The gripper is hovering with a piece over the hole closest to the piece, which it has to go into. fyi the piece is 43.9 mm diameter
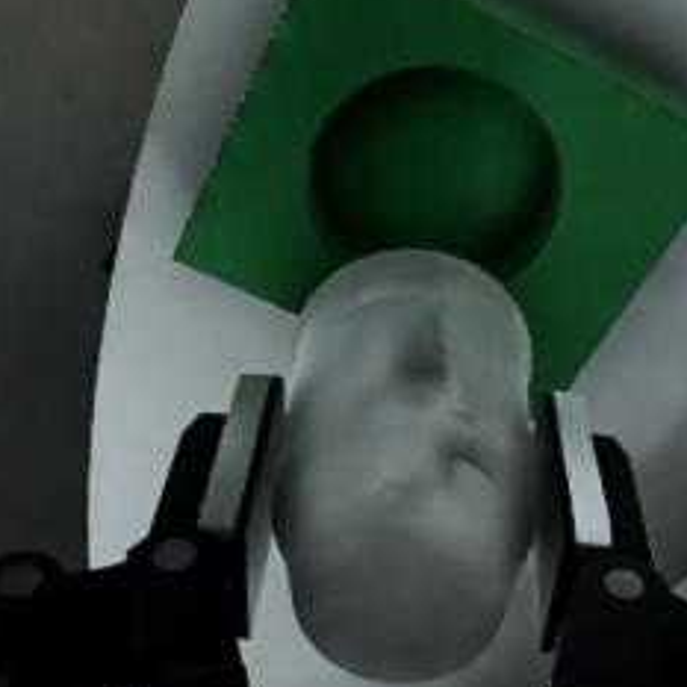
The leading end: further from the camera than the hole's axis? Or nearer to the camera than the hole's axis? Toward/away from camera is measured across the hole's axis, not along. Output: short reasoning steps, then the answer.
Leading end at [411, 355], hole at [433, 192]
Gap along the axis ≈ 9.4 mm
Pushed straight in, it lands at [412, 330]
Its miss has a component of 138.1 px further from the camera
Scale that way ≈ 4.82 px/mm
Offset = 138.1 / 4.82 = 28.7 mm
So: further

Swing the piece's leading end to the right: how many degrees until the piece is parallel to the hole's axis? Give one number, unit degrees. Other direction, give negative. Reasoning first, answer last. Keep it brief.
Leading end at [411, 355]
50 mm back along its center line: [403, 520]
If it were straight, that would be at [406, 531]
The difference has a component of 3.3 px to the left
At about 6.77 px/mm, that's 3.3 / 6.77 = 0.5 mm
Its rear end leans asin(0.5 / 50) = 1° that way, so its leading end points to the right
So: -1

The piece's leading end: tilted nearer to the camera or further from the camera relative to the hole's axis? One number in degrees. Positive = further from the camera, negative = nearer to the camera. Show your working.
Leading end at [411, 355]
50 mm back along its center line: [403, 520]
If it were straight, that would be at [406, 531]
The difference has a component of 10.9 px nearer to the camera
At about 5.27 px/mm, that's 10.9 / 5.27 = 2.1 mm
Its rear end leans asin(2.1 / 50) = 2° that way, so its leading end points further from the camera
So: 2

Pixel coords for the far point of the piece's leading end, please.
[410, 454]

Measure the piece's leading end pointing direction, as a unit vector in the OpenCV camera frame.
[0.03, -0.48, 0.88]

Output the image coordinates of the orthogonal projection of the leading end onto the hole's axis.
[433, 214]
